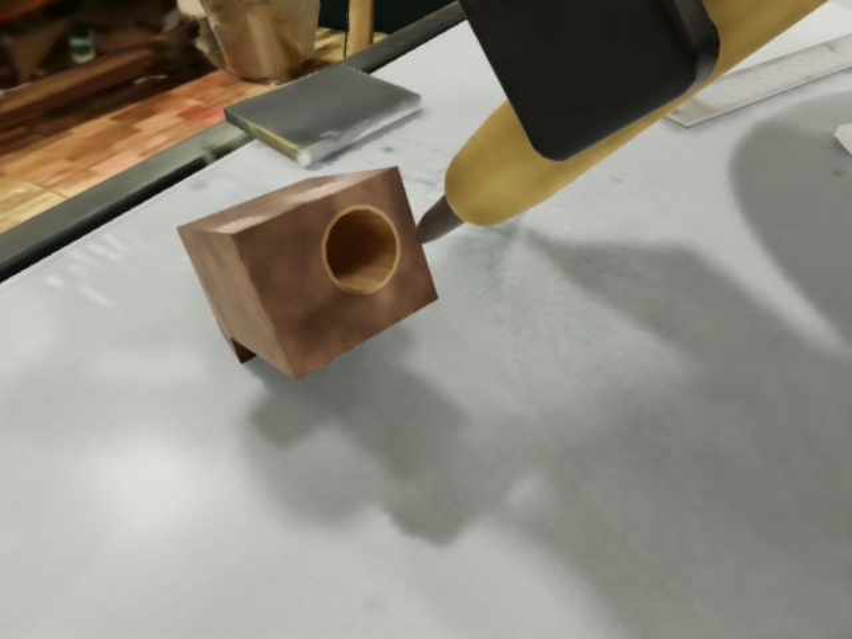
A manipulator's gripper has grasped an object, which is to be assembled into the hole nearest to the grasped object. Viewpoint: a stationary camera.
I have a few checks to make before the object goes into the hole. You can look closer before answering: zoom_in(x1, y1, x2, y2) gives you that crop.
zoom_in(280, 20, 640, 380)
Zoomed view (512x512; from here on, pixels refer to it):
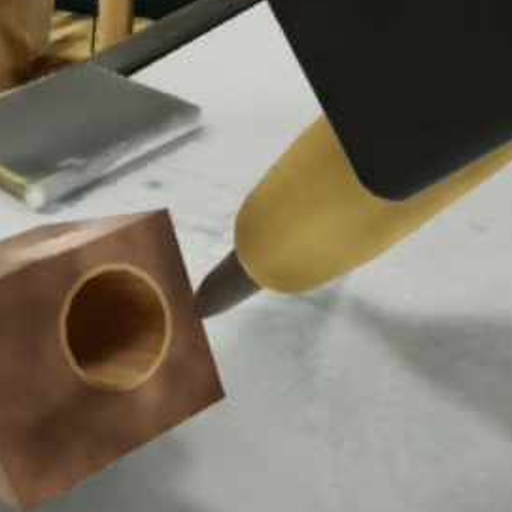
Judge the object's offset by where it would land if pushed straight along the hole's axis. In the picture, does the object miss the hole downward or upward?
It misses upward in the picture.
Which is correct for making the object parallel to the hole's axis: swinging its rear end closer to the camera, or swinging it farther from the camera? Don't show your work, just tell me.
farther
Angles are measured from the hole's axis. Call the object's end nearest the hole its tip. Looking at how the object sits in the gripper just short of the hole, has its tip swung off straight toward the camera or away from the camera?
Its tip has swung 4° away from the camera.
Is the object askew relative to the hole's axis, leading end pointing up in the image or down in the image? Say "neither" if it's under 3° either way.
down
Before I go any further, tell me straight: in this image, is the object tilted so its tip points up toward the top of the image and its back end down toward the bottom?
No
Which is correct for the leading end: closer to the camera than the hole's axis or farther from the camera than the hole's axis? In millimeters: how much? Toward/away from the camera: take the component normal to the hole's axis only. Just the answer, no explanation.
farther, 7.9 mm
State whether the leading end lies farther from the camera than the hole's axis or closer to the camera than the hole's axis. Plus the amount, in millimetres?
farther, 7.9 mm
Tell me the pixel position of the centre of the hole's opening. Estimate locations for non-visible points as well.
x=118, y=327
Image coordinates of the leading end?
x=199, y=307
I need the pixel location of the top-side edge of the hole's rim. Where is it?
x=122, y=269
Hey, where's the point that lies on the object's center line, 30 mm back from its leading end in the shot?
x=333, y=201
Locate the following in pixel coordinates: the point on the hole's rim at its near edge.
x=65, y=323
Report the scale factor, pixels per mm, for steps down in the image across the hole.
6.7
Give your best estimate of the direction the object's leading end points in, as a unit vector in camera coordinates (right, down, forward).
[-0.51, 0.27, 0.82]
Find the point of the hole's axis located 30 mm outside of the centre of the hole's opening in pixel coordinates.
x=241, y=342
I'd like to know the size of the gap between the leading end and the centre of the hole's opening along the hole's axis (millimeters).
9.6 mm
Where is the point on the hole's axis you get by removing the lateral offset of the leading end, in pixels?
x=151, y=331
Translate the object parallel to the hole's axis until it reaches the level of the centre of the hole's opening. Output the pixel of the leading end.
x=164, y=305
